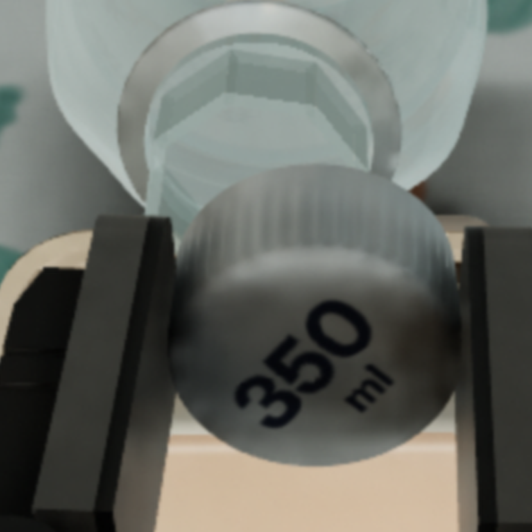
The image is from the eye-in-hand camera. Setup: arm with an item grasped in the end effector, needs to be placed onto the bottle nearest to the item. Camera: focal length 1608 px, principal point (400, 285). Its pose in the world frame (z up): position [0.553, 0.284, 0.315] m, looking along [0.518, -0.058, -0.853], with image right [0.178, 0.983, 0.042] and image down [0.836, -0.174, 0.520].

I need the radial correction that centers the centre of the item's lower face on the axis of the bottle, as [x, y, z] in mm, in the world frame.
[-8.0, -4.9, 0.0]

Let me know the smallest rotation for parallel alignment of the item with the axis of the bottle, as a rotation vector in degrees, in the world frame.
[-1, -8, 0]

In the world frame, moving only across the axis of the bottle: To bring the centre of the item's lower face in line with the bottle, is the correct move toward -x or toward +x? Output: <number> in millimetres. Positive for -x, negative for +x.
+8.0

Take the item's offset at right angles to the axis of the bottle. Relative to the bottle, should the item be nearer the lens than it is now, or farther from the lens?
Nearer

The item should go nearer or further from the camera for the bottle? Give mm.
Nearer, 6.6 mm.

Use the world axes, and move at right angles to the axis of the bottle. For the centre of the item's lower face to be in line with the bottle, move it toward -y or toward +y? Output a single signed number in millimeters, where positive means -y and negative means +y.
+4.9

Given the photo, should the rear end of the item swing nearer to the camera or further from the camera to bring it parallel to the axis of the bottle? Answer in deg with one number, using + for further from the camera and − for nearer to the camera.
-8.0

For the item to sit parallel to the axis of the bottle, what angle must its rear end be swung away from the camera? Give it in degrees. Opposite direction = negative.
-8.0

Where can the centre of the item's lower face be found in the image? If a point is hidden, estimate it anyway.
(315, 276)

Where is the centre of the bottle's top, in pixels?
(255, 195)

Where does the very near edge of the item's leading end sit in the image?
(322, 162)

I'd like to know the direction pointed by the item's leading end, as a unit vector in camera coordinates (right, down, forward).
[-0.04, -0.63, 0.77]

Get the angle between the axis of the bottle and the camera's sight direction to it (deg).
28.2°

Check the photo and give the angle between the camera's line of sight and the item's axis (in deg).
39.0°

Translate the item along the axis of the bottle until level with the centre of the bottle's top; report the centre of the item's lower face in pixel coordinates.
(316, 251)

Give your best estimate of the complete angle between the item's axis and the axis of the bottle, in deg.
8.0°

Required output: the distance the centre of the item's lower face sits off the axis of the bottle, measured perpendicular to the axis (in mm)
9.4 mm
